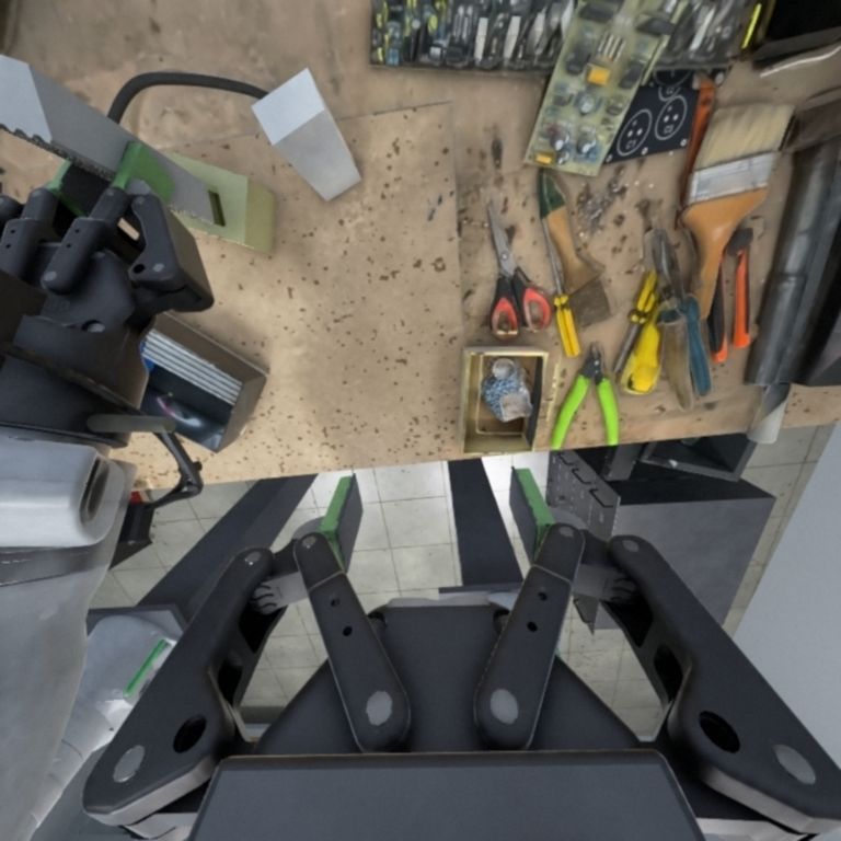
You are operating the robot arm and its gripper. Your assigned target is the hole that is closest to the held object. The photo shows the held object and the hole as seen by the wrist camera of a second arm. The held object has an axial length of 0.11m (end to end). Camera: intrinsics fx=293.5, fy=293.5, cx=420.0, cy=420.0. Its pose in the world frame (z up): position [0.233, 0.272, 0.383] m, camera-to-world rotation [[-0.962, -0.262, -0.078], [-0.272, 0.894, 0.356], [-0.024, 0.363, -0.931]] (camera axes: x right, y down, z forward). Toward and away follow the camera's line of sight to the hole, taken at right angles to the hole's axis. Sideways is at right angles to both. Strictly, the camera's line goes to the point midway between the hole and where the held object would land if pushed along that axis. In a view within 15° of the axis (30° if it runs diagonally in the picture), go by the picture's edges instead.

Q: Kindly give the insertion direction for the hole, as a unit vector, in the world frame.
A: [0.00, 0.00, -1.00]
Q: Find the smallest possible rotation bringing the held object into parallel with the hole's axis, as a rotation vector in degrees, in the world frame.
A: [-4, 0, 0]
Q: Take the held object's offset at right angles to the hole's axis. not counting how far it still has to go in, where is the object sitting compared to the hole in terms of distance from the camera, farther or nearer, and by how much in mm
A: nearer, 4.6 mm
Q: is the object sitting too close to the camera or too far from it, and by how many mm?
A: too close to the camera, 4.6 mm
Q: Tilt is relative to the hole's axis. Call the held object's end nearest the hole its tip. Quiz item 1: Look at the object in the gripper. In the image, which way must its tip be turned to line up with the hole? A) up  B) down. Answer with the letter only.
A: A
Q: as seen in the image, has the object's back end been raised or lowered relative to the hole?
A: it's been raised.
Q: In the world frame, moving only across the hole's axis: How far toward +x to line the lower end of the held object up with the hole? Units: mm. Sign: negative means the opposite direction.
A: 4.3
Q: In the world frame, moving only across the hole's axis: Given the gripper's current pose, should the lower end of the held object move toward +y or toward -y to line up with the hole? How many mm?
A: -y, 2.3 mm
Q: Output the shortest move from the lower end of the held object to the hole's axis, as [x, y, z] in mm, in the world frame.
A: [4.3, -2.3, 0.0]
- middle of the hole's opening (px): (204, 202)
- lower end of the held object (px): (192, 199)
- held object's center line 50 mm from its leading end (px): (133, 166)
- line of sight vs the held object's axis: 37°
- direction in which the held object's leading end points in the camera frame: [0.01, -0.30, 0.96]
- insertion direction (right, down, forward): [0.02, -0.36, 0.93]
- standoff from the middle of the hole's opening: 19.5 mm
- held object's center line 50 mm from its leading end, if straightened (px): (134, 172)
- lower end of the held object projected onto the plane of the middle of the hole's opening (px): (209, 206)
